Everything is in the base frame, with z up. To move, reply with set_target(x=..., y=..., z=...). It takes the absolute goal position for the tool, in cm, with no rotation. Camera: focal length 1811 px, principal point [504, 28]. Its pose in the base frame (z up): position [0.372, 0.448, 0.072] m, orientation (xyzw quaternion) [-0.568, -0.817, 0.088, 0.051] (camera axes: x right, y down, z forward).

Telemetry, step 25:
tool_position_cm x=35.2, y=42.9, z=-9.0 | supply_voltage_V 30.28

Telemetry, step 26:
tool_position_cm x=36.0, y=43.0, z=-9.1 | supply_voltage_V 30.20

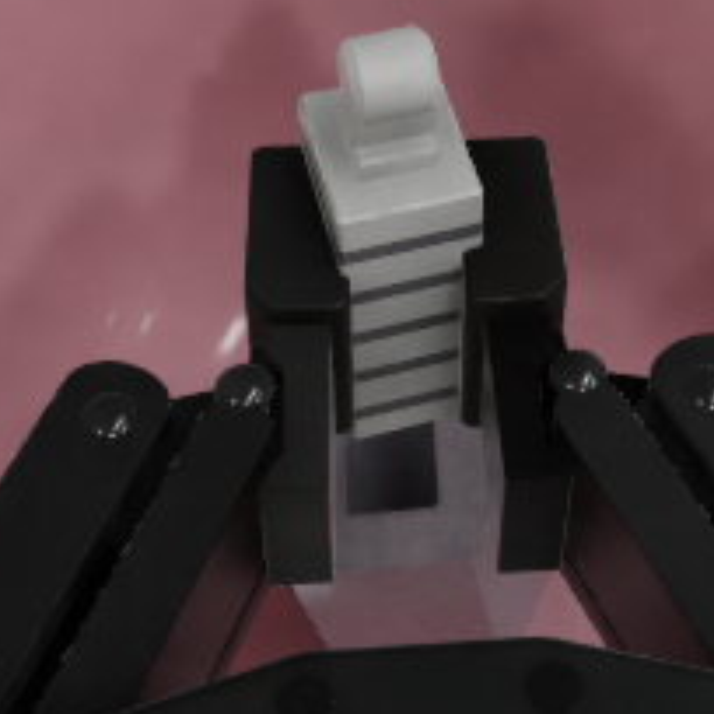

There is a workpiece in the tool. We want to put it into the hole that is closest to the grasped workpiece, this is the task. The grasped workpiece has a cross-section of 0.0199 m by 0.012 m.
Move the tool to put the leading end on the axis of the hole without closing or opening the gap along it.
set_target(x=35.6, y=42.1, z=-9.4)

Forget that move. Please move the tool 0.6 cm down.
set_target(x=36.0, y=43.0, z=-9.7)
